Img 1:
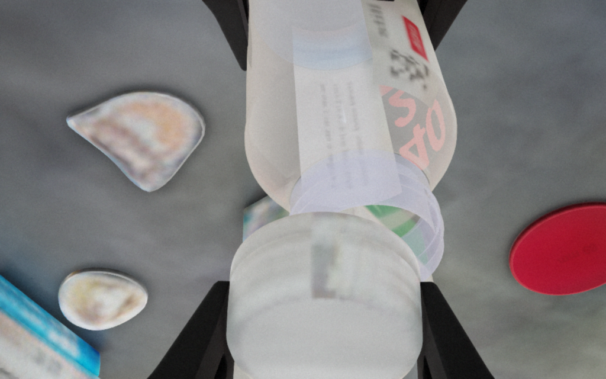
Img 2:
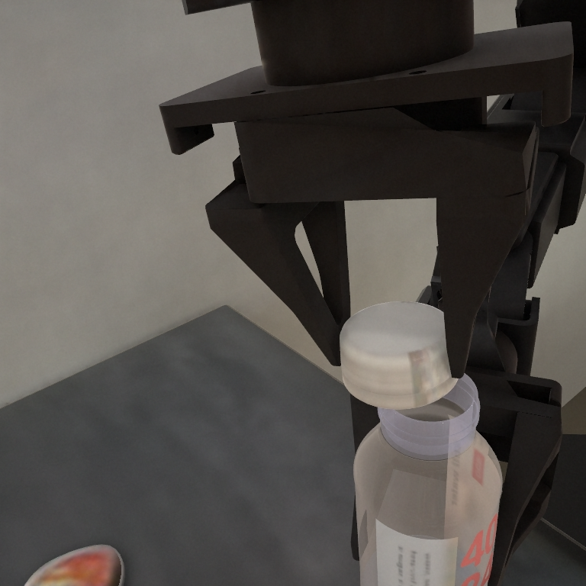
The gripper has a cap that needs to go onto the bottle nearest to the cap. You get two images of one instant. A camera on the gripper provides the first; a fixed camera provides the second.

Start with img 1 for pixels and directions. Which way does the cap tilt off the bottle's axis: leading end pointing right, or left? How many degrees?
Right, 4.5°
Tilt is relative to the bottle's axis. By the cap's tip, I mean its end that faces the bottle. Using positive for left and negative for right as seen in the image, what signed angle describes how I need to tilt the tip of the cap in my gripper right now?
4.5°
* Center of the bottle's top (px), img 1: [368, 256]
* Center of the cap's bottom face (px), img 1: [325, 275]
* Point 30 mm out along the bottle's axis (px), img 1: [385, 371]
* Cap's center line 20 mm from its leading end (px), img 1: [323, 351]
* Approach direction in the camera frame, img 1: [-0.04, -0.68, 0.73]
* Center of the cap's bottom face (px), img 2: [399, 373]
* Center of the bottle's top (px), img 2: [427, 389]
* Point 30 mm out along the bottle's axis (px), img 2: [429, 320]
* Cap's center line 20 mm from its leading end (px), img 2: [395, 327]
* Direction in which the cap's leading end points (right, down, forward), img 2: [0.17, 0.87, 0.46]
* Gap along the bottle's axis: 5.0 mm
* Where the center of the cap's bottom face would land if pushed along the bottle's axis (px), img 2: [400, 384]
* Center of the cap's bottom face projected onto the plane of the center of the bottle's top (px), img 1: [323, 258]
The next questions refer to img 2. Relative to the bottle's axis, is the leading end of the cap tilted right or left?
Right
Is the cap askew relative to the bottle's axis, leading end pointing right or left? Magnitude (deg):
Right, 4.3°
